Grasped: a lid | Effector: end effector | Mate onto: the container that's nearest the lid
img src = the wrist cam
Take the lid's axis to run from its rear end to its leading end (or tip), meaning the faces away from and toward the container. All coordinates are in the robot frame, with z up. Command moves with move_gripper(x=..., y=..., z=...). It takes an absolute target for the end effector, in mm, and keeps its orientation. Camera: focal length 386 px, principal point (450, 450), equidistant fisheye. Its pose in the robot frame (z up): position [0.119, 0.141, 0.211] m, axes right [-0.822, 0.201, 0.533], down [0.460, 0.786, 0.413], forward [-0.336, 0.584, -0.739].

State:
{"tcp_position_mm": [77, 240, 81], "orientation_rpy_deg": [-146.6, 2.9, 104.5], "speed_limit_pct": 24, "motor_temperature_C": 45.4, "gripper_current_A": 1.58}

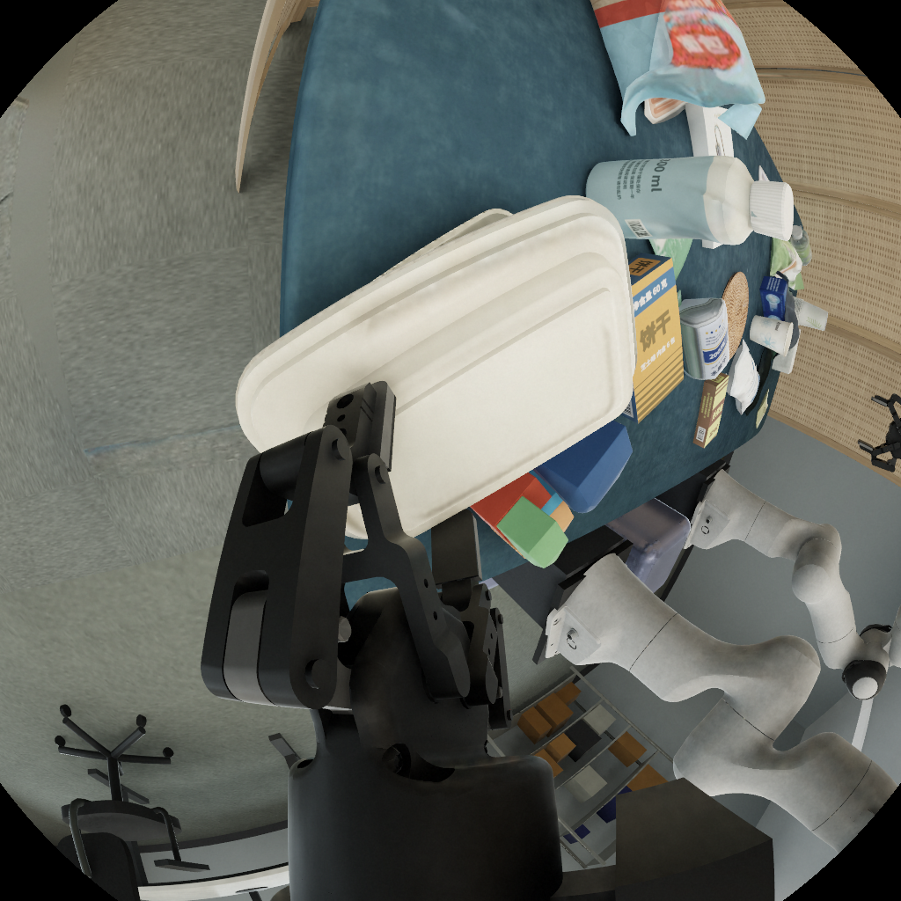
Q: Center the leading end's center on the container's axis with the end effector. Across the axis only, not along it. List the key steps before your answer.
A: Now at [77, 240, 81]
Move by [-5, 2, 0]
x: 77 - 5 = 72
y: 240 + 2 = 242
z: 81 + 0 = 81
Final answer: move_gripper(x=72, y=242, z=81)
